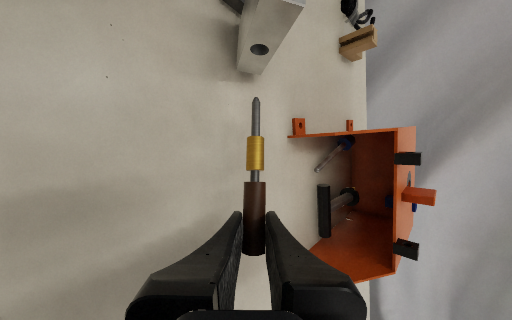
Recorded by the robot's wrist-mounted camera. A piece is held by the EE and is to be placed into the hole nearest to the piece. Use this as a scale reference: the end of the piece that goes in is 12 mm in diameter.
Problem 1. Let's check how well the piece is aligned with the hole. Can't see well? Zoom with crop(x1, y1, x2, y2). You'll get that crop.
crop(180, 20, 360, 200)
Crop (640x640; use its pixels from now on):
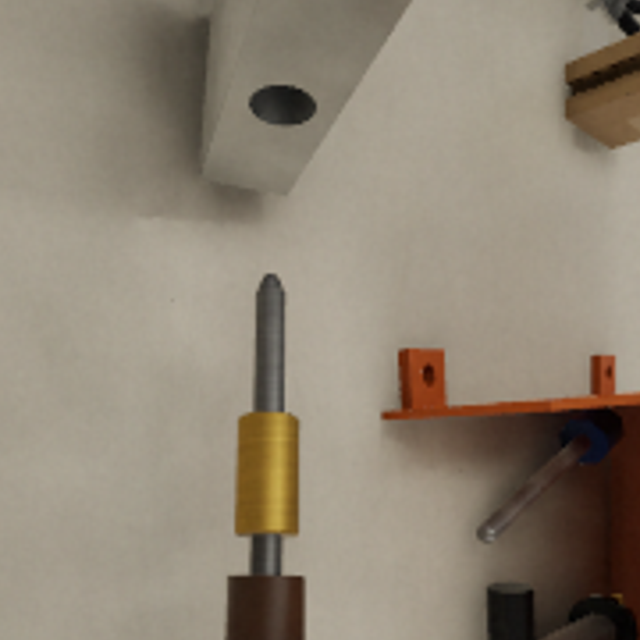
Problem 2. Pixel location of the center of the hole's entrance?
(282, 106)
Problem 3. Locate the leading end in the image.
(271, 276)
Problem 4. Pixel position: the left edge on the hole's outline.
(249, 103)
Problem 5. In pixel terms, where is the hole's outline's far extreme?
(281, 125)
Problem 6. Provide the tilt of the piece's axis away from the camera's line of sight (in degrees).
62°
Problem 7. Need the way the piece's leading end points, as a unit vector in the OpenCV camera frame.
[0.02, -0.99, 0.16]
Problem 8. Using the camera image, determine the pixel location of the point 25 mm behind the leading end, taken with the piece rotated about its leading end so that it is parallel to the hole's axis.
(262, 402)
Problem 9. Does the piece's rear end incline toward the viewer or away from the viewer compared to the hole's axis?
Toward
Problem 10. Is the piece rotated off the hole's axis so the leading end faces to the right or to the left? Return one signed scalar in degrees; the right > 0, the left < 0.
-3
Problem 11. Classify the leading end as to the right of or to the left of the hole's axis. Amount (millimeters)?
Right, 0.1 mm
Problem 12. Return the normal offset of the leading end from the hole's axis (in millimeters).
0.1 mm
